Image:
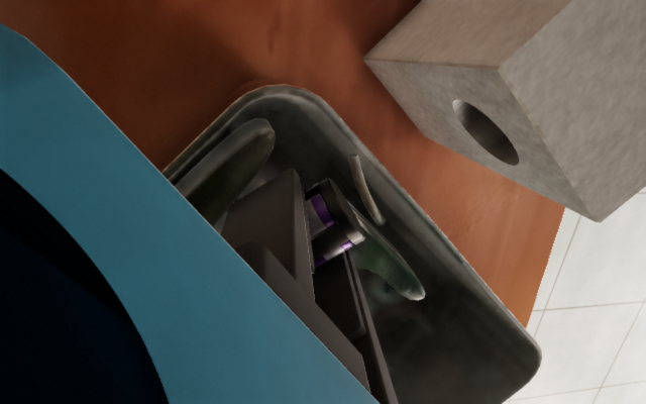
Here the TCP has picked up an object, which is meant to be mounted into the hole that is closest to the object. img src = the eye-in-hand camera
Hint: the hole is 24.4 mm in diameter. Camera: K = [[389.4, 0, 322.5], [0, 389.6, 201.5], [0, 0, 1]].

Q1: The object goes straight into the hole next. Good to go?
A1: Not yet. Swing the object's tail end 11.4° down in the image, pivoting on its leading end. Shift the object 10.3 mm down in the image and 2.4 mm toward the camera. Then push it straight in.
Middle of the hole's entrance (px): [484, 133]
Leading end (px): [347, 207]
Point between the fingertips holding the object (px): [291, 227]
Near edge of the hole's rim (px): [496, 125]
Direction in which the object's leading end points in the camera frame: [0.85, -0.51, -0.15]
